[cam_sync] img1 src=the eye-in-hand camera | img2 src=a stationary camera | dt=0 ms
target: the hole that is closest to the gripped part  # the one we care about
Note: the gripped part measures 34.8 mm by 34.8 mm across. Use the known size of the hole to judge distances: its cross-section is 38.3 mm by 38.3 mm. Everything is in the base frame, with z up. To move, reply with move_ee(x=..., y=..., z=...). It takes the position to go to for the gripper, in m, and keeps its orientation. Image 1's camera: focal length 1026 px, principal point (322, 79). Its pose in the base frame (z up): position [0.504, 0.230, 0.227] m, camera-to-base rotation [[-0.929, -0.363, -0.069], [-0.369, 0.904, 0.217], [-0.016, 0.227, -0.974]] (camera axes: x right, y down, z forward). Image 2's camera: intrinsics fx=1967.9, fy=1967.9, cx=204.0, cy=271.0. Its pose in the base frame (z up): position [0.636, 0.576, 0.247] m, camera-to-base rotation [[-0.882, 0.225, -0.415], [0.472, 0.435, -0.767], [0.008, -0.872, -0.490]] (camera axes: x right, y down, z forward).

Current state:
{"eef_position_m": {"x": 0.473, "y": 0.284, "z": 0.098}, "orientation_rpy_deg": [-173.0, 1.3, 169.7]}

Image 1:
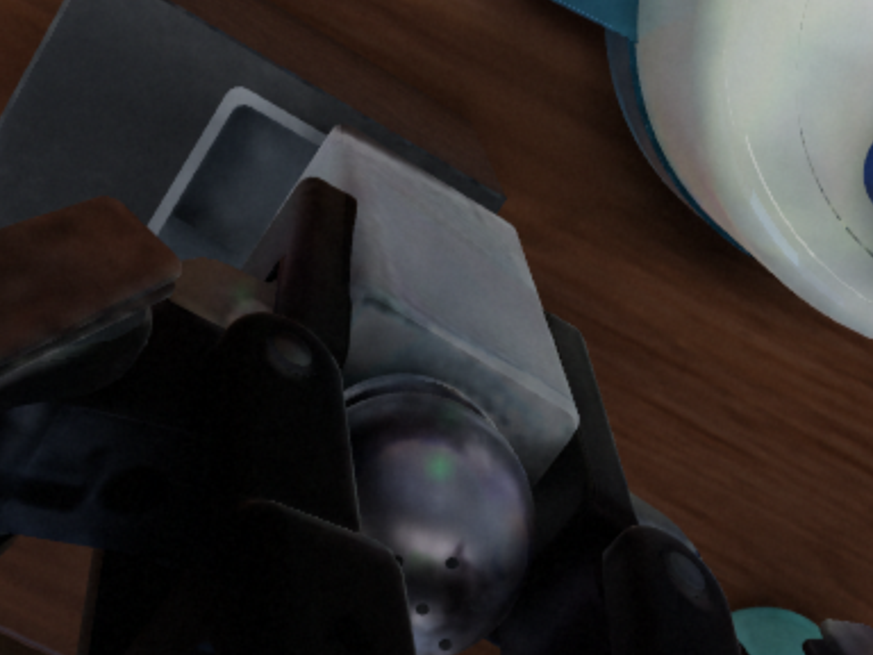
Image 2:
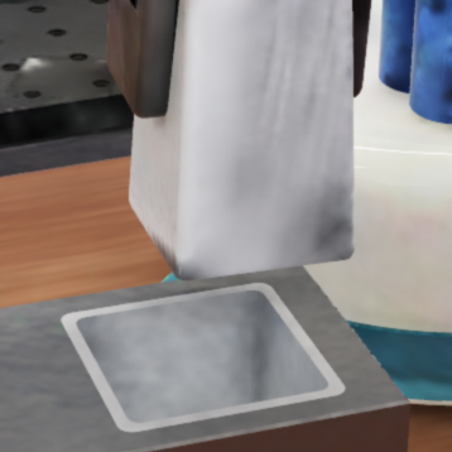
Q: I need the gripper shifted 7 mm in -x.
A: move_ee(x=0.466, y=0.284, z=0.098)

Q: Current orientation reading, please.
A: [-173.0, 1.3, 169.7]

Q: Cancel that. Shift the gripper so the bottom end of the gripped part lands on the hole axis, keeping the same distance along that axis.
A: move_ee(x=0.487, y=0.294, z=0.098)
